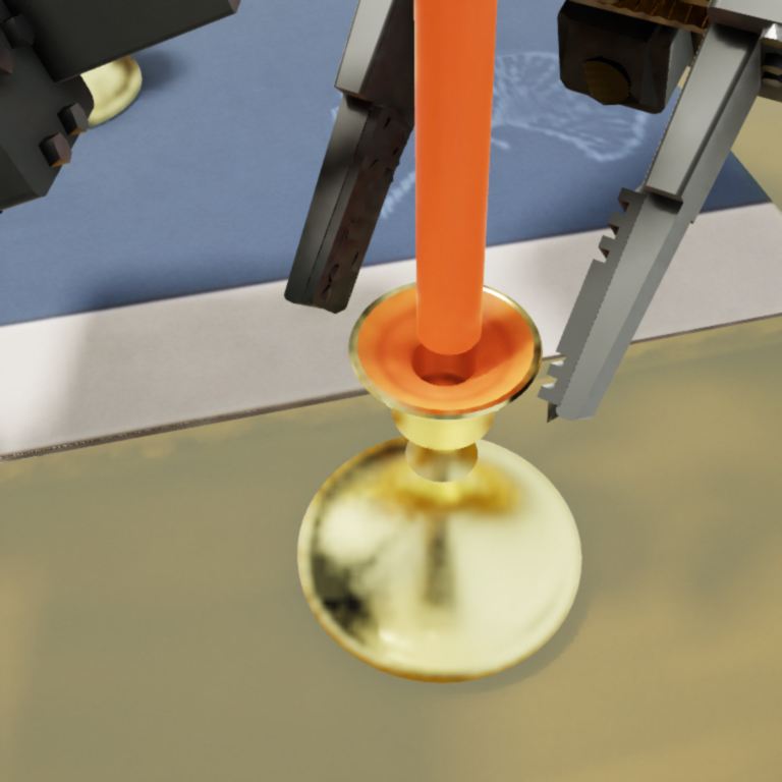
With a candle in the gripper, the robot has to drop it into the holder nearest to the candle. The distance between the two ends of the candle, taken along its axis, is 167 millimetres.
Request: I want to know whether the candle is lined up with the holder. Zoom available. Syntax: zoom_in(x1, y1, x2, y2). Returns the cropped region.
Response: zoom_in(240, 190, 590, 540)
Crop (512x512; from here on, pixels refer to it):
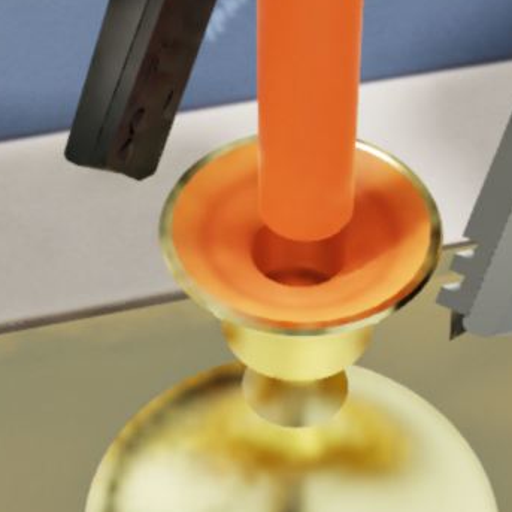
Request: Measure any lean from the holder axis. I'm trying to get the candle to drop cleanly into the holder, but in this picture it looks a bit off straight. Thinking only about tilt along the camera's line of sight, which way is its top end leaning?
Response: Away from the camera
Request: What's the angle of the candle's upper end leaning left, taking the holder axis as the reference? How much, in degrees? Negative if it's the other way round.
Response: 1
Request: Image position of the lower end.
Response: (305, 213)
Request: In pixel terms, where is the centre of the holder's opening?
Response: (300, 222)
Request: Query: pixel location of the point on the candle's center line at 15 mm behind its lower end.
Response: (307, 113)
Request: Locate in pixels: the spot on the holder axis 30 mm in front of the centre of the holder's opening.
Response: (306, 25)
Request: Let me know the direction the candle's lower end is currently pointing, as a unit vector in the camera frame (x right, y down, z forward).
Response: [0.03, 0.73, 0.68]
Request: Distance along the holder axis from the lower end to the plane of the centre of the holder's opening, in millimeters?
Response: 1.4 mm
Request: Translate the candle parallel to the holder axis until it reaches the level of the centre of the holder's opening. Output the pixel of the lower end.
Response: (305, 221)
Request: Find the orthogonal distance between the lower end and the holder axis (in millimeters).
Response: 0.6 mm
